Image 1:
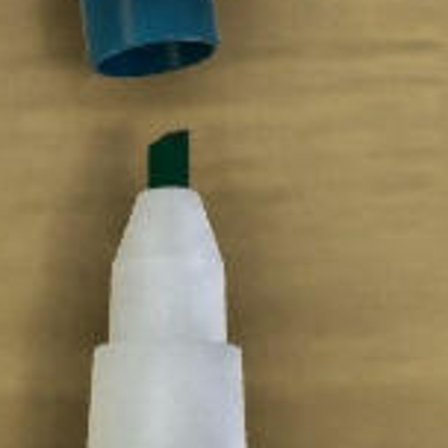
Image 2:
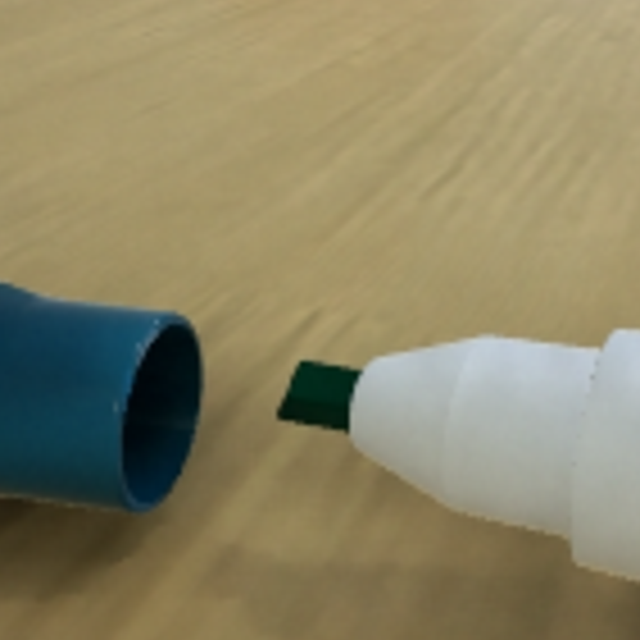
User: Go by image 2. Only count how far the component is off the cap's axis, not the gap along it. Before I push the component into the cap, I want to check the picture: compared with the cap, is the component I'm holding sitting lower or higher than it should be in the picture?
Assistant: higher
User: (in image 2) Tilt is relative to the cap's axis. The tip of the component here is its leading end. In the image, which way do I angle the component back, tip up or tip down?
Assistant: Tip down
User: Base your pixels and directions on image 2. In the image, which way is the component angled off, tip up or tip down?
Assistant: Tip up
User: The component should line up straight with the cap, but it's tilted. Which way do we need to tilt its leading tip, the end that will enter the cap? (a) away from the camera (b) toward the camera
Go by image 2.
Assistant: b
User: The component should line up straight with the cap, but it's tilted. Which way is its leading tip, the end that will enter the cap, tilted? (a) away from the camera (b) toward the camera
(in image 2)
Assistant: a
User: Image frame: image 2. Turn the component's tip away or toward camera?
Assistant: toward
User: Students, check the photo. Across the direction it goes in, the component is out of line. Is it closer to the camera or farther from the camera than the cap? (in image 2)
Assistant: Closer
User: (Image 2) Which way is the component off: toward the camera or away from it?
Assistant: Toward the camera, 1.1 mm.
